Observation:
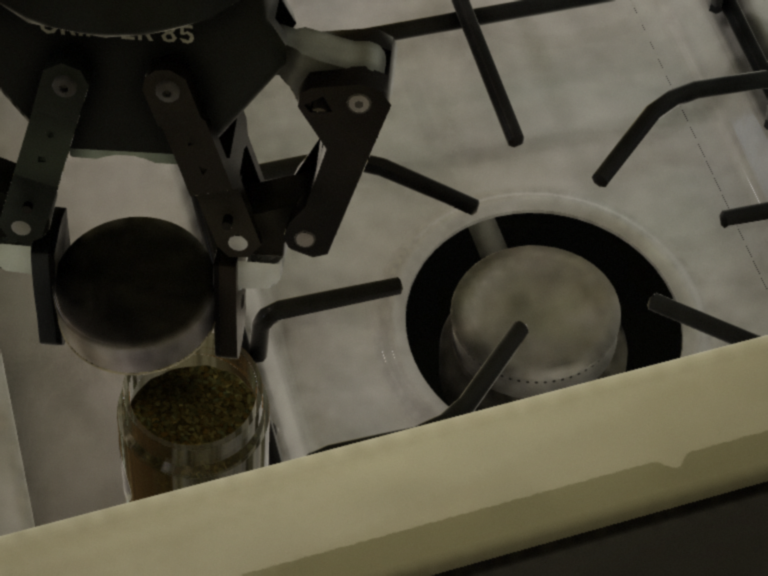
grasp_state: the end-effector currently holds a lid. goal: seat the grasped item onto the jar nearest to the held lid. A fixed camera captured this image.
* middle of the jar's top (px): [192, 388]
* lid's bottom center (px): [138, 307]
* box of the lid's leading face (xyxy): [58, 241, 219, 376]
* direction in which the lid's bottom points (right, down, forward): [0.01, 0.56, 0.83]

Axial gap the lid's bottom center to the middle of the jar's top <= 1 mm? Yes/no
no
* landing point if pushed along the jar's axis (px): [142, 347]
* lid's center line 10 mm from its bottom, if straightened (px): [137, 287]

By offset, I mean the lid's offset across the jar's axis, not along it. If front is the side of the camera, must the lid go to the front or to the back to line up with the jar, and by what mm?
To the front, 15 mm.

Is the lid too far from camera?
Yes

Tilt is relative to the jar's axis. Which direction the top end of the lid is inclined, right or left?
It is inclined to the left.
